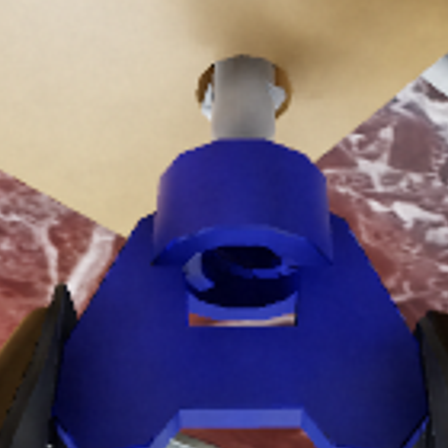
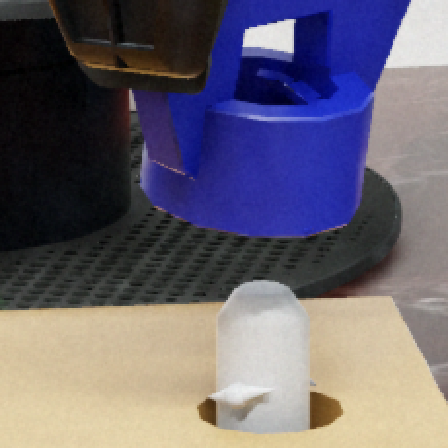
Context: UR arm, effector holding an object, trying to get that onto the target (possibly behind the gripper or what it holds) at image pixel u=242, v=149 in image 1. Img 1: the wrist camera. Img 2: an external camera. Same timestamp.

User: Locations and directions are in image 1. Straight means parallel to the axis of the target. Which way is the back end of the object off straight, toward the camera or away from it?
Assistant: Away from the camera, by 9°.
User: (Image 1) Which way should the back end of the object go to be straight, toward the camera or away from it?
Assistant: Toward the camera, by 9°.
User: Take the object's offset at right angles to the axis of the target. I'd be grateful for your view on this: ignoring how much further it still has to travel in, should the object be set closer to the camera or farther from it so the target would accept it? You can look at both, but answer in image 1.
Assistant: farther
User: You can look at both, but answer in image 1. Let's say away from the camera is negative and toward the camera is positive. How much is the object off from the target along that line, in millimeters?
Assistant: +1.8 mm
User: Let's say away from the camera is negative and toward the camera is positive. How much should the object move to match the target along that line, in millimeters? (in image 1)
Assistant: -1.8 mm
